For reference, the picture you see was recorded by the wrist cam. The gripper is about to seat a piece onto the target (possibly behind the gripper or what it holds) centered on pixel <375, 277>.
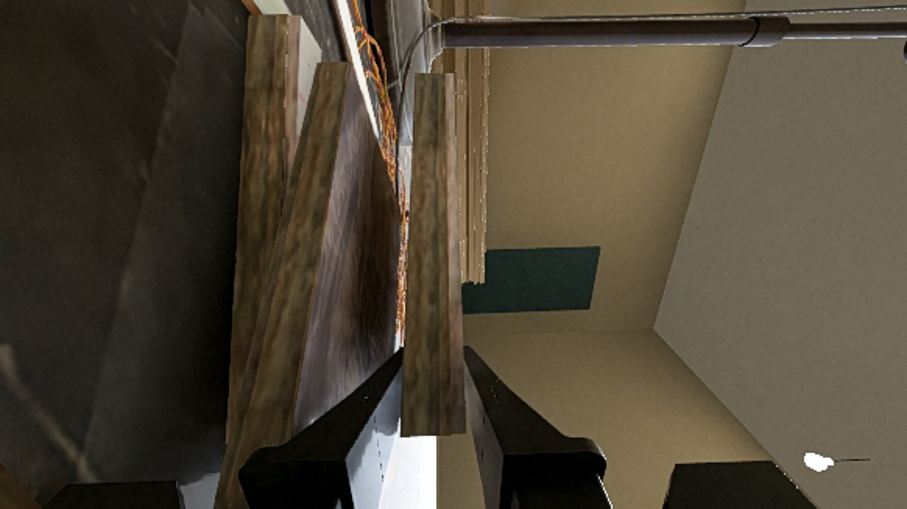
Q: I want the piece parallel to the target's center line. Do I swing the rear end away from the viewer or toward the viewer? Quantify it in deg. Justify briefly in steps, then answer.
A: If it were straight, the piece would be seen about 85° from end-on
It's seen about 85° from end-on
Its rear end leans 85 - 85 = 0°
Answer: 0°

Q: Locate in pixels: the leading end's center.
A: x=422, y=261

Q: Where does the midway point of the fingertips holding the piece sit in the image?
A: x=439, y=351

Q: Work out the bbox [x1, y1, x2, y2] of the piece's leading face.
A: [399, 72, 430, 437]

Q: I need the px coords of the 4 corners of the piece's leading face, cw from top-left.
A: x=415, y=72, x=430, y=205, x=428, y=397, x=399, y=437

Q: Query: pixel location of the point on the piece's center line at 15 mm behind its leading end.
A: x=440, y=260

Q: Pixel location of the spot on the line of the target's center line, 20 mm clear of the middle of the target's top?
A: x=402, y=276

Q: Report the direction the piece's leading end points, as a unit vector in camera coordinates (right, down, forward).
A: [-1.00, 0.01, -0.03]

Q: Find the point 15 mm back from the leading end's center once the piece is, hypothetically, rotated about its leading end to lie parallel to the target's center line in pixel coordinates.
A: x=440, y=260

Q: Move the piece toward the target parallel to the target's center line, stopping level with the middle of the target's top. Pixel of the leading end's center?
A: x=383, y=262
